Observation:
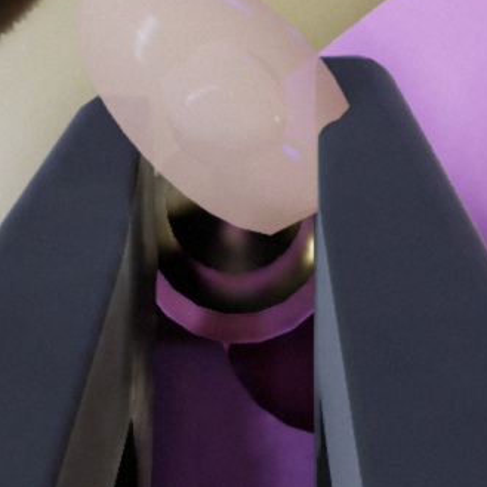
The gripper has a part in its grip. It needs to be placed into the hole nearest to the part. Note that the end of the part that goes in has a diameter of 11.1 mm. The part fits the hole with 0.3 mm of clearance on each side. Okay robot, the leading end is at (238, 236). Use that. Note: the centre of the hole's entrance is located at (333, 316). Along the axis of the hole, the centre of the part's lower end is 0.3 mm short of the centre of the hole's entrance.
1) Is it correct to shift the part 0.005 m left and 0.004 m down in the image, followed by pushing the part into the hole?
Not yet. That move goes the wrong way. Move the part 0.005 m right and 0.004 m down in the image. Then push it straight in.
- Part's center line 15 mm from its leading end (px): (230, 153)
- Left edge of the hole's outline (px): (219, 318)
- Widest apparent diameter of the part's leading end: 214 px
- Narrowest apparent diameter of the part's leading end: 208 px
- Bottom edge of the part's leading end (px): (241, 345)
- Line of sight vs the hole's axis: 14°
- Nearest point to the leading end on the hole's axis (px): (333, 315)
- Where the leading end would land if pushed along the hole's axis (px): (238, 237)
